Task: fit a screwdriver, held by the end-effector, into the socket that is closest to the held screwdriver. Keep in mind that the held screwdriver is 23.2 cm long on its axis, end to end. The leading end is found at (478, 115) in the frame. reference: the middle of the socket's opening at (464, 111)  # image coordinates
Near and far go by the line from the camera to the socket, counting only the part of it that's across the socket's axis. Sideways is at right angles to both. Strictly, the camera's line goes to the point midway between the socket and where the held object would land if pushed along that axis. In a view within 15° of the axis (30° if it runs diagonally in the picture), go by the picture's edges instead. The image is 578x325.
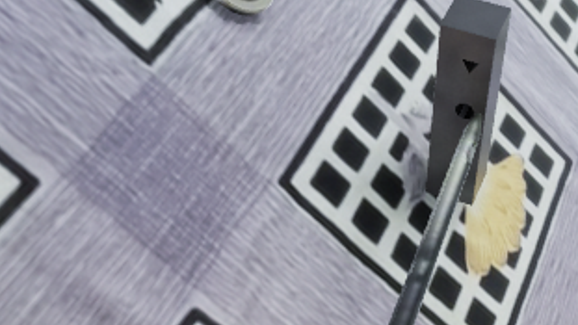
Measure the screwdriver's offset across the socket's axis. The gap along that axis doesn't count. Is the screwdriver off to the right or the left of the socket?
It's off to the right.
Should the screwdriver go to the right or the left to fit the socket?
It should go to the left.
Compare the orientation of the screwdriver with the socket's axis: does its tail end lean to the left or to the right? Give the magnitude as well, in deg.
right, 1°
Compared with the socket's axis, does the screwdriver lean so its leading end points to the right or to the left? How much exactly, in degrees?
left, 1°
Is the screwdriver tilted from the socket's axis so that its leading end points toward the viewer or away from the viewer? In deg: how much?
away, 15°
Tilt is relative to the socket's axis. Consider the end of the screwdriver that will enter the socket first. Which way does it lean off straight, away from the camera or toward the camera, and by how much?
Away from the camera, 15°
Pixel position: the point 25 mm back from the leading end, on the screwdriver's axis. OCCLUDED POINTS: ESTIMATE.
(466, 146)
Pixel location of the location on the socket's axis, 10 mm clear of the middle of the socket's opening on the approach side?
(456, 128)
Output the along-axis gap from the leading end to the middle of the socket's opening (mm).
0.7 mm
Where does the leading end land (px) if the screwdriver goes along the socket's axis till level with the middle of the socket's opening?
(479, 114)
